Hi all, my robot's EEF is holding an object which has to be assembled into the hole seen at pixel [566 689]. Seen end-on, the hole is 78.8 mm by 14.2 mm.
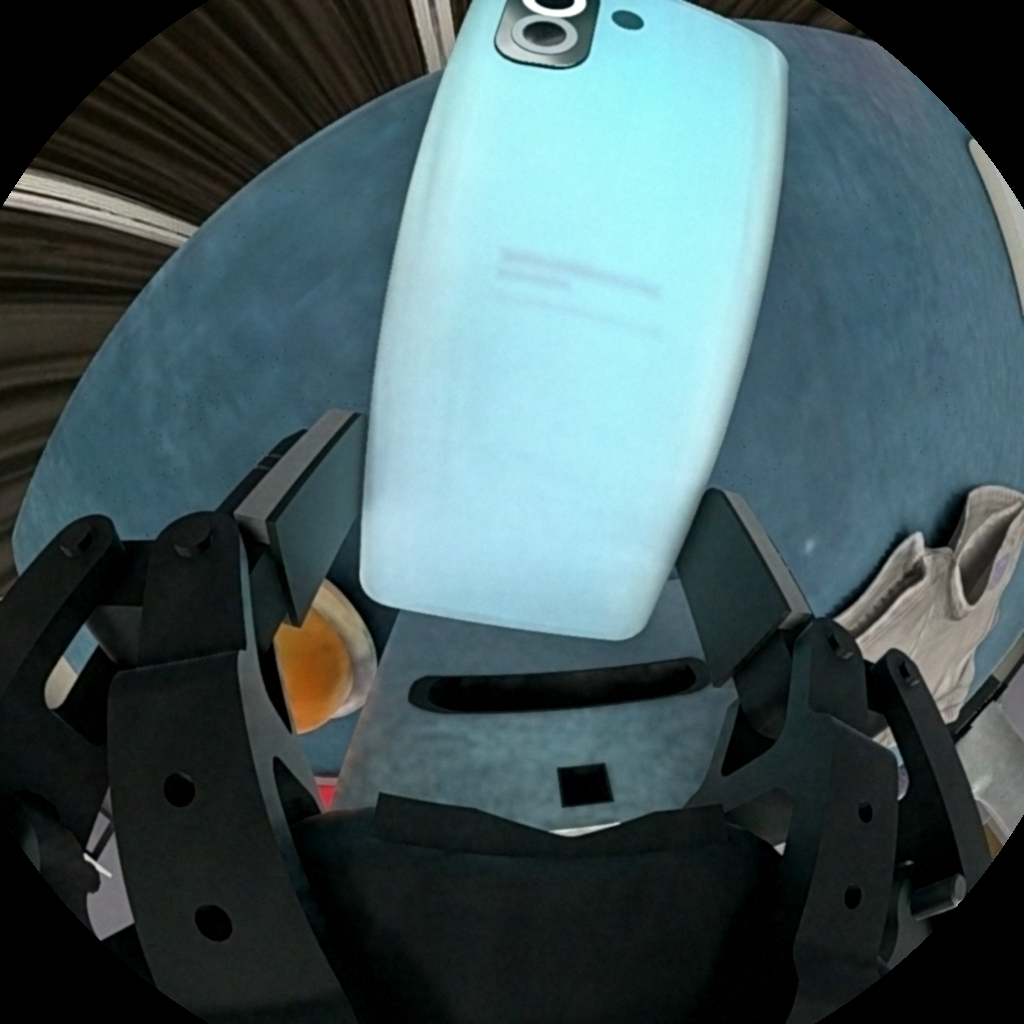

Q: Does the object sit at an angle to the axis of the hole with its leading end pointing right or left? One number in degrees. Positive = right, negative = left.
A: -13
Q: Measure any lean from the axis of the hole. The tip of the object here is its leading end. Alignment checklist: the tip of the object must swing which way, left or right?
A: right
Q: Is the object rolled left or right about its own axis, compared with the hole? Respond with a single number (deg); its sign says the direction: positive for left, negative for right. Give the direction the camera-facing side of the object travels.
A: +1
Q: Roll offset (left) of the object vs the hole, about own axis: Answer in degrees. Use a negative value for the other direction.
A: +1
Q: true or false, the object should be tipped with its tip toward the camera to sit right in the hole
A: true
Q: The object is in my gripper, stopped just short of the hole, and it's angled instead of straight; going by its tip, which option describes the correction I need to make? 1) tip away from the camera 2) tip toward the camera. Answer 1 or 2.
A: 2
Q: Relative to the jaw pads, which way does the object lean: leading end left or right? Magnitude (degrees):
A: 1° right
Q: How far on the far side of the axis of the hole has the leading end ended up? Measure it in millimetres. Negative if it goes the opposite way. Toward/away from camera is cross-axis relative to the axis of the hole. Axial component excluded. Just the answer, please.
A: -1.5
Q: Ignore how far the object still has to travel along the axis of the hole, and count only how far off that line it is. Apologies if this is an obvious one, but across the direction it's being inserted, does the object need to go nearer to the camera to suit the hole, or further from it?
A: further
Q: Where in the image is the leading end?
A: [504, 623]
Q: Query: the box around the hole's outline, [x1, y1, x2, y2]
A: [427, 661, 694, 711]
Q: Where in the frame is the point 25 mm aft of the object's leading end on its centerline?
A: [525, 536]
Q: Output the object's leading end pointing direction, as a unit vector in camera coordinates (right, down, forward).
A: [-0.19, 0.89, 0.41]
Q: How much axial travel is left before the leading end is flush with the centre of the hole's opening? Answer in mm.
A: 24.8 mm
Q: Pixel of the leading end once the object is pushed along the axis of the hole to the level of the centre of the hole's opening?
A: [508, 693]
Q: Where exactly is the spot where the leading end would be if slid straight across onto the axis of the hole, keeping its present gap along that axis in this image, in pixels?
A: [569, 618]
